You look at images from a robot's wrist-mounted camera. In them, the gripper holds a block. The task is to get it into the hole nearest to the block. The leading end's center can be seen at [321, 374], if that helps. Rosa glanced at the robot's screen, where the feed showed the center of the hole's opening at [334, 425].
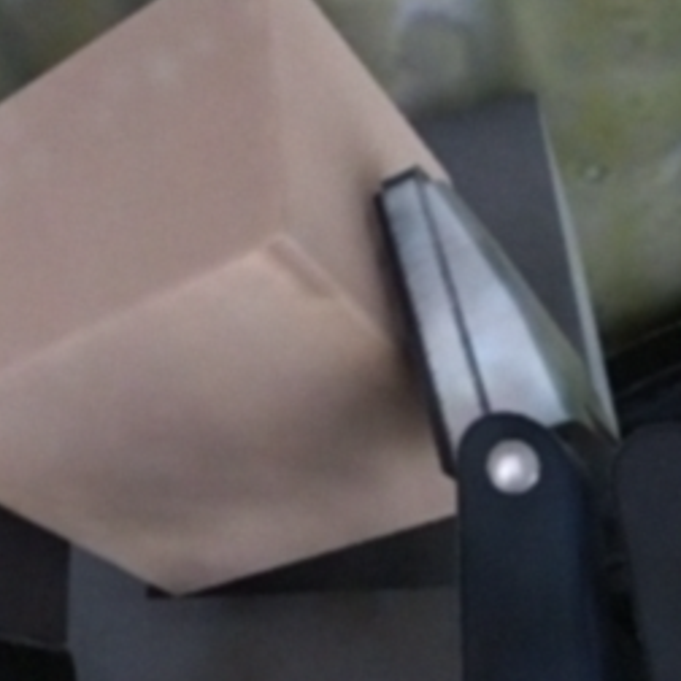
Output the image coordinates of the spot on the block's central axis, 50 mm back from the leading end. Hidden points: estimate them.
[130, 209]

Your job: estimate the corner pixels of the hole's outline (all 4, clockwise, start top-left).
[210, 326], [498, 275], [531, 583], [144, 599]

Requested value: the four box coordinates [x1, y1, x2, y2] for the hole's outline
[144, 275, 531, 599]

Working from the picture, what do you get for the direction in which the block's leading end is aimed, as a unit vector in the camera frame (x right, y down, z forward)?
[0.60, 0.59, 0.54]

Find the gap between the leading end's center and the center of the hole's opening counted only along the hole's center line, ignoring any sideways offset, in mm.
14.9 mm

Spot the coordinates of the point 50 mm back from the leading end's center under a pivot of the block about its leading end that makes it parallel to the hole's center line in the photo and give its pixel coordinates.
[197, 146]

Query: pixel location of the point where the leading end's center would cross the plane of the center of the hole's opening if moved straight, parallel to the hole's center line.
[350, 428]

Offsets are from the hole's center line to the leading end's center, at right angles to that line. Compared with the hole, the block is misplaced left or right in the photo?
Right

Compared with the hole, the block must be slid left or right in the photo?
Left

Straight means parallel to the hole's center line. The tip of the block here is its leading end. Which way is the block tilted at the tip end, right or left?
Right

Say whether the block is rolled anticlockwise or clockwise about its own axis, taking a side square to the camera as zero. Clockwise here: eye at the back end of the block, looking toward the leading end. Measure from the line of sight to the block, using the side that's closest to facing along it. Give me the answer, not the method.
clockwise

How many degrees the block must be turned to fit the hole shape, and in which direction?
6° clockwise

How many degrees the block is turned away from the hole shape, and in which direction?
6° counterclockwise

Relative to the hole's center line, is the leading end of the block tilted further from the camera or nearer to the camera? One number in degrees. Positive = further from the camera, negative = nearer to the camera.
4

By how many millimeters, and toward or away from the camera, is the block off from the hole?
2.4 mm toward the camera.

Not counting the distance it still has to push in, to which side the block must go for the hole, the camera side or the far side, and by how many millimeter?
To the far side, 2.4 mm.
